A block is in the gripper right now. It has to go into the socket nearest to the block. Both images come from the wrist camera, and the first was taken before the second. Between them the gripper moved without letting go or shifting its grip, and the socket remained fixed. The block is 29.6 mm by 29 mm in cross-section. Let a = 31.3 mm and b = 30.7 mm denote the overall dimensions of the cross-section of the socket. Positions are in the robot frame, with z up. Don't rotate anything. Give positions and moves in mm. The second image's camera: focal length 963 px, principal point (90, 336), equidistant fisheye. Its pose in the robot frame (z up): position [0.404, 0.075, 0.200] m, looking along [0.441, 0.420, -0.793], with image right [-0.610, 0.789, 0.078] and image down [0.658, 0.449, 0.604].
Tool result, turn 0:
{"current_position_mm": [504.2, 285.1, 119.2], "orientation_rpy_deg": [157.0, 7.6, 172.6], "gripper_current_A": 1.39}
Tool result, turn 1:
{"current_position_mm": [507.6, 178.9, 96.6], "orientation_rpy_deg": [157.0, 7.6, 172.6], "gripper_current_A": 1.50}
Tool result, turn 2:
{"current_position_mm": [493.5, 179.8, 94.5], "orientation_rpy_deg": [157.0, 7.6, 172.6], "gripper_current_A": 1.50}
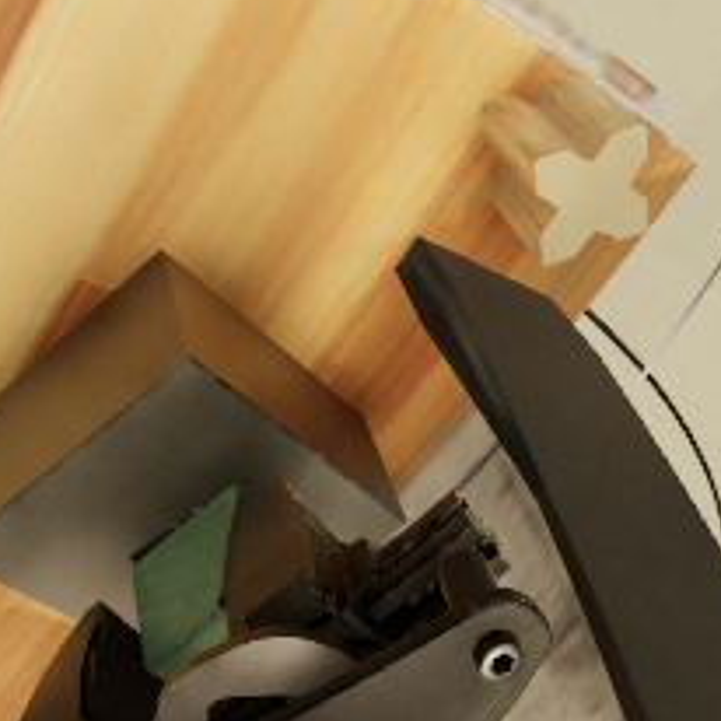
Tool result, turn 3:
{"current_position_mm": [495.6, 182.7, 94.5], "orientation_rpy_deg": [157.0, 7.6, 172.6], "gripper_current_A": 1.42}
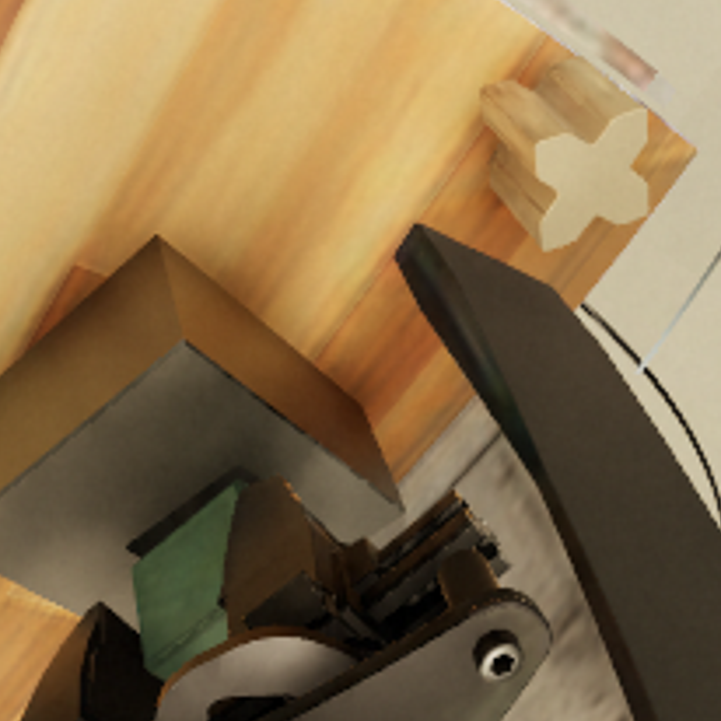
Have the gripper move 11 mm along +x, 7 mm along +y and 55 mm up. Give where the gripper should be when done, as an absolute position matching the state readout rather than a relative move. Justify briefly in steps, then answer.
Now at [495.6, 182.7, 94.5]
Move by [11.0, 7.0, 55.0]
x: 495.6 + 11.0 = 506.6
y: 182.7 + 7.0 = 189.7
z: 94.5 + 55.0 = 149.5
Final answer: [506.6, 189.7, 149.5]
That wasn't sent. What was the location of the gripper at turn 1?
[507.6, 178.9, 96.6]
